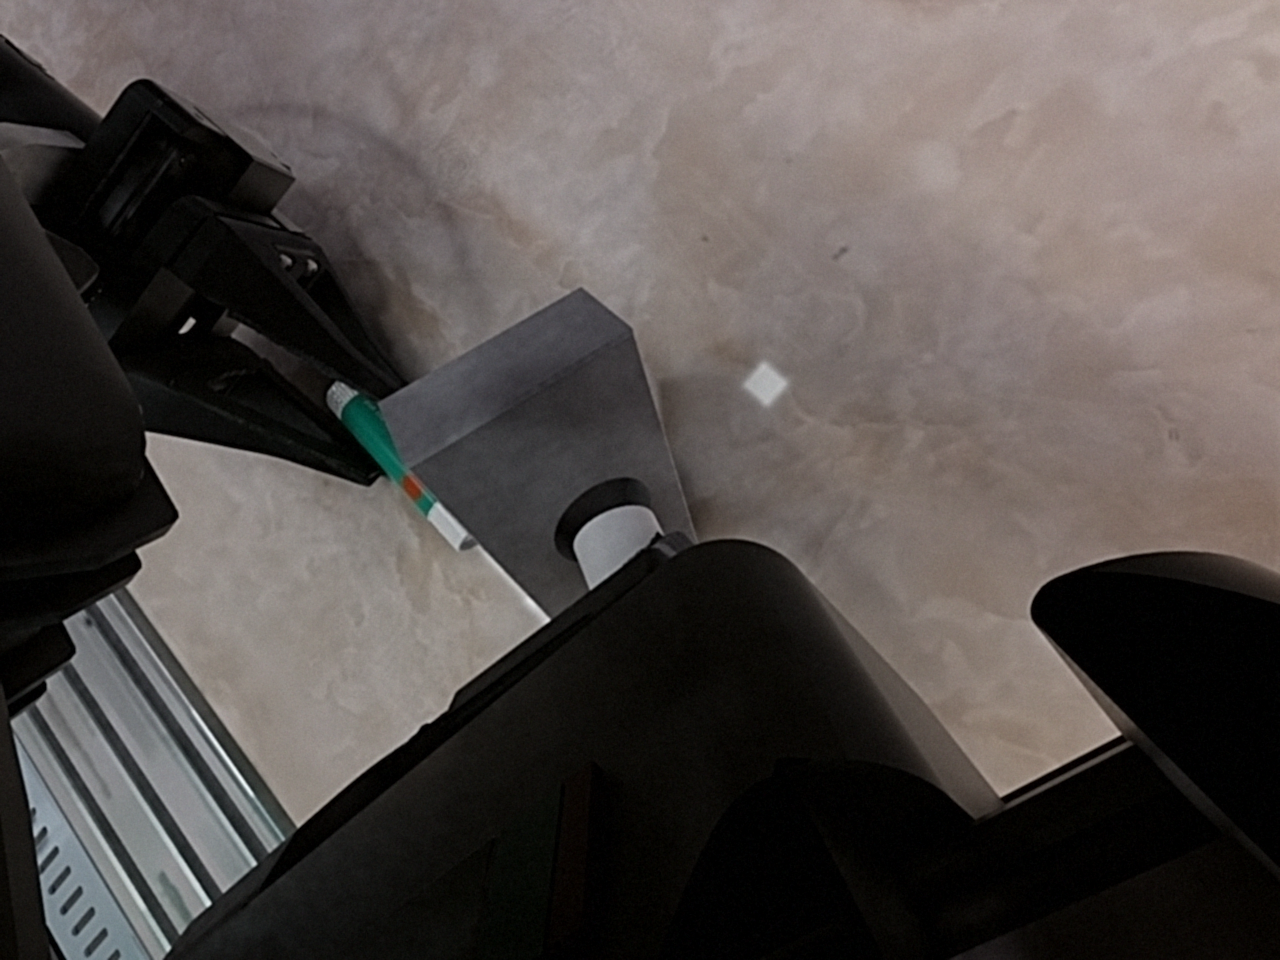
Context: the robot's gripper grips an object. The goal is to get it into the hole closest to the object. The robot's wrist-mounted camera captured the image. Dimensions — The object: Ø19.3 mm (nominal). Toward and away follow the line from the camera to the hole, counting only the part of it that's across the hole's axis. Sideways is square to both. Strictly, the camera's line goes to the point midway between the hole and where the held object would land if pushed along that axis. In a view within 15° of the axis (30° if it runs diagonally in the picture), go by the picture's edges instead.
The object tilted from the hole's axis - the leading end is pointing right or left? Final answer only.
right
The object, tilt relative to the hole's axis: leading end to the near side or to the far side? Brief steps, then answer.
Leading end at (615, 534)
10 mm back along its center line: (631, 570)
If it were straight, that would be at (637, 564)
The difference has a component of 1.7 px to the far side
At about 2.44 px/mm, that's 1.7 / 2.44 = 0.7 mm
Its rear end leans asin(0.7 / 10) = 4° that way, so its leading end points to the near side
=> near side
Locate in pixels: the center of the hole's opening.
(604, 521)
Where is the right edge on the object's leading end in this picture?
(653, 513)
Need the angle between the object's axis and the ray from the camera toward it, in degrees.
59
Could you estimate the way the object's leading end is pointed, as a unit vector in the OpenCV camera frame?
[-0.38, -0.73, 0.57]
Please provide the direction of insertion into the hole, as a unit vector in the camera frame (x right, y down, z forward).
[-0.52, -0.59, 0.62]
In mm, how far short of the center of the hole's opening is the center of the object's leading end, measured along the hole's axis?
4.6 mm
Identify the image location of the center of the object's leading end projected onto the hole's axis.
(614, 534)
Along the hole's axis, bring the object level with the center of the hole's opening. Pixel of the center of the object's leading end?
(605, 520)
